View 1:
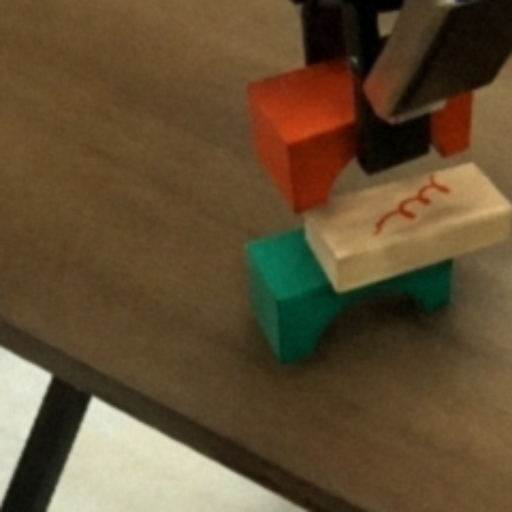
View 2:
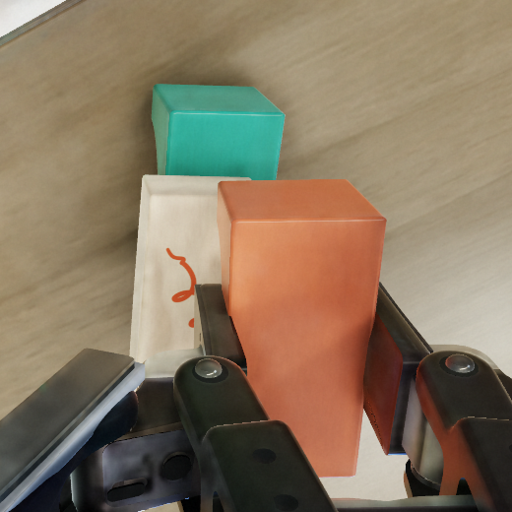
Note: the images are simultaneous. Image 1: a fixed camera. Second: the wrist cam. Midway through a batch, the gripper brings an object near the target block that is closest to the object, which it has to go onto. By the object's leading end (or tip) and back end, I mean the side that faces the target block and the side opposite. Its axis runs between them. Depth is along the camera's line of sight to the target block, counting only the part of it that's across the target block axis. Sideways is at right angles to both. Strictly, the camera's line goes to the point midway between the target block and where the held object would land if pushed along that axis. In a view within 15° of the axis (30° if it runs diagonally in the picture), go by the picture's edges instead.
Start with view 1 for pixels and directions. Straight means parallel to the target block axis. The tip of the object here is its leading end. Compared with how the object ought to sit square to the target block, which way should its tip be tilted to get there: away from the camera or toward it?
Toward it

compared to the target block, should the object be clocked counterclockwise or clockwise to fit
clockwise

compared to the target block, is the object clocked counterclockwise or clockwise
counterclockwise

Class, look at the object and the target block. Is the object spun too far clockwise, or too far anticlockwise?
anticlockwise

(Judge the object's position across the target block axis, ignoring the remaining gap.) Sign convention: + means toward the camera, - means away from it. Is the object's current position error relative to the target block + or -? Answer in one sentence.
The error is -.

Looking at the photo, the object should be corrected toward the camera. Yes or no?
Yes

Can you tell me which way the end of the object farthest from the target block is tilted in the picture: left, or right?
Left

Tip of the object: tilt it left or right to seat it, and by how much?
Left by 1.6°

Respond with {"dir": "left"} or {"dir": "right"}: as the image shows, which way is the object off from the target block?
{"dir": "left"}

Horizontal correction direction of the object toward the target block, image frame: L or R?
R
